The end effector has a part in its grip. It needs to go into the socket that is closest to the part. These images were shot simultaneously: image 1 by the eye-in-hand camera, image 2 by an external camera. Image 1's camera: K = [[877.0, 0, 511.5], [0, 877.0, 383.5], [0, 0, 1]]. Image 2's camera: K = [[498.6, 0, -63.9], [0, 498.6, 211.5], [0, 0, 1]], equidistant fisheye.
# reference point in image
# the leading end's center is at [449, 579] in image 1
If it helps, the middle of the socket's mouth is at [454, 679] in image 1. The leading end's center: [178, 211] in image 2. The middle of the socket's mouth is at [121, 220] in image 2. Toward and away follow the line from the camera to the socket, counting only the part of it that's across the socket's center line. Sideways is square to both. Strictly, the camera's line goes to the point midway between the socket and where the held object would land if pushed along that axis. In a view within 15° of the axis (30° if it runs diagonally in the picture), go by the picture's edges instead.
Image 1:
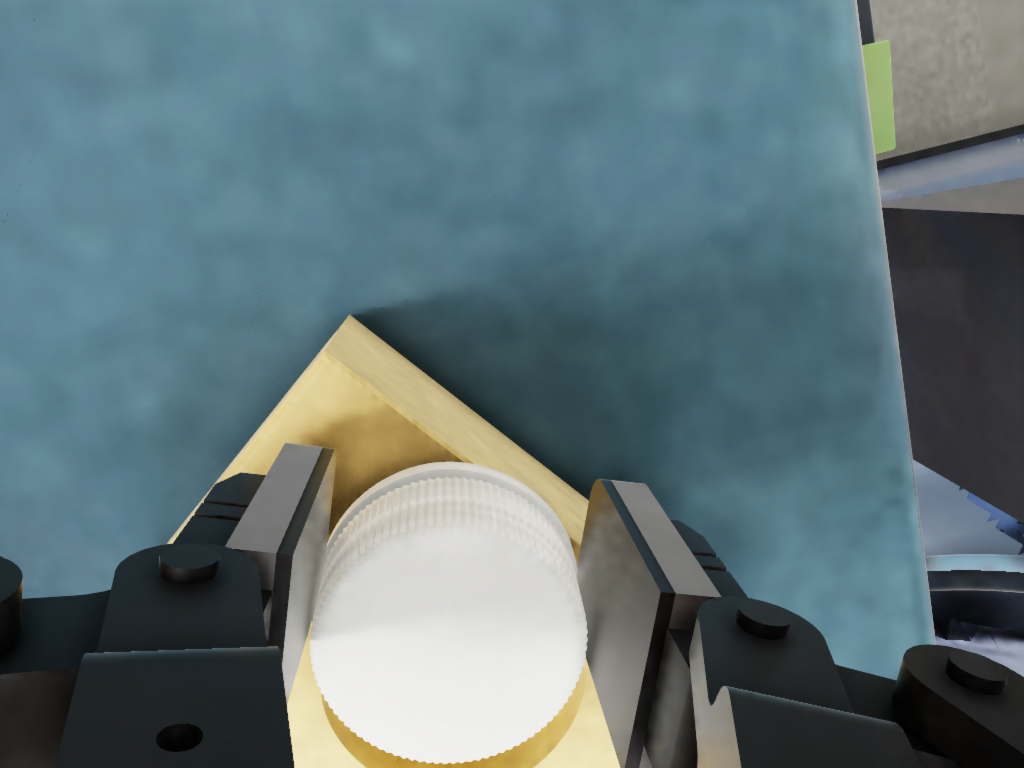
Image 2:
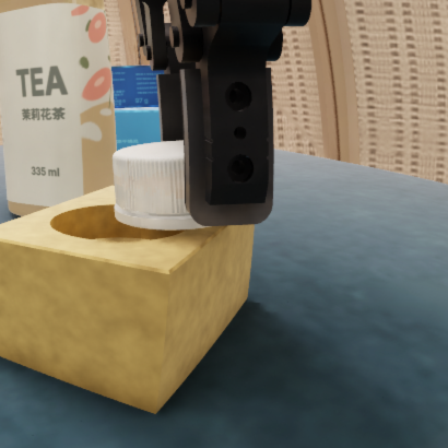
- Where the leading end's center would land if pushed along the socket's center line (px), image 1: [449, 575]
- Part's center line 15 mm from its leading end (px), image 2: [175, 160]
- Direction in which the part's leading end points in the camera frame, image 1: [-0.08, -0.28, 0.96]
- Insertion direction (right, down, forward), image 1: [-0.08, -0.22, 0.97]
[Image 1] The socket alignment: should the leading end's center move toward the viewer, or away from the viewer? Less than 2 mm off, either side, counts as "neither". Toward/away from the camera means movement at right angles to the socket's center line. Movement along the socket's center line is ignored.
Away
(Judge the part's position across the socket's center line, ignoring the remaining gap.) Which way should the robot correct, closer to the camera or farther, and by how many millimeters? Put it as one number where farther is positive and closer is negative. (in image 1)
+17.5 mm
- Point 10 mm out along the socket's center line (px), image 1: [455, 717]
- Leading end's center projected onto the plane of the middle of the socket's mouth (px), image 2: [177, 216]
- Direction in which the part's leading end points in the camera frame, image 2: [0.15, 0.97, 0.20]
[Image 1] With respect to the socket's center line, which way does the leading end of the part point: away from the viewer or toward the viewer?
Toward
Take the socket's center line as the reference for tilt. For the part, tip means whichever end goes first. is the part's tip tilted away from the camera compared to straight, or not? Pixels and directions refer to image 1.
no
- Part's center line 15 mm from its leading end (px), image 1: [450, 635]
